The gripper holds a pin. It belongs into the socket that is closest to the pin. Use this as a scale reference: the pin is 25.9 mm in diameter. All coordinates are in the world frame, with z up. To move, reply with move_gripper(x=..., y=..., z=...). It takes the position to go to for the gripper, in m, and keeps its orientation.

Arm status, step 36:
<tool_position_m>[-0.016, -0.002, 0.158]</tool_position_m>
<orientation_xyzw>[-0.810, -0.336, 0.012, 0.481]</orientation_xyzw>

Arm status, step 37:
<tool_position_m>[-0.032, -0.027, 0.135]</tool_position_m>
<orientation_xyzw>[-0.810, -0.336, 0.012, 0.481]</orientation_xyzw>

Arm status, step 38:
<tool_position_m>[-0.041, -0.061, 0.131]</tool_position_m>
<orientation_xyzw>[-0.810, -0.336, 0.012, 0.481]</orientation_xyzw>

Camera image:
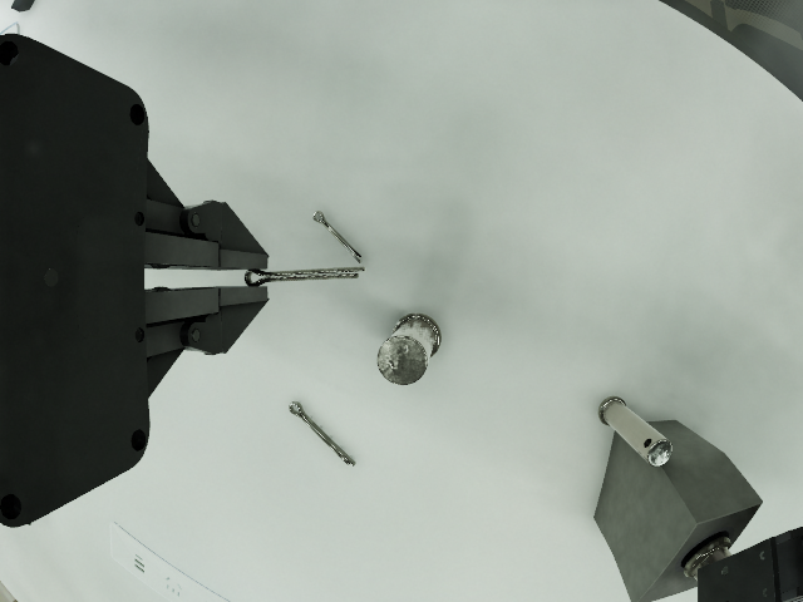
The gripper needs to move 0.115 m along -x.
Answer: move_gripper(x=-0.156, y=-0.061, z=0.131)
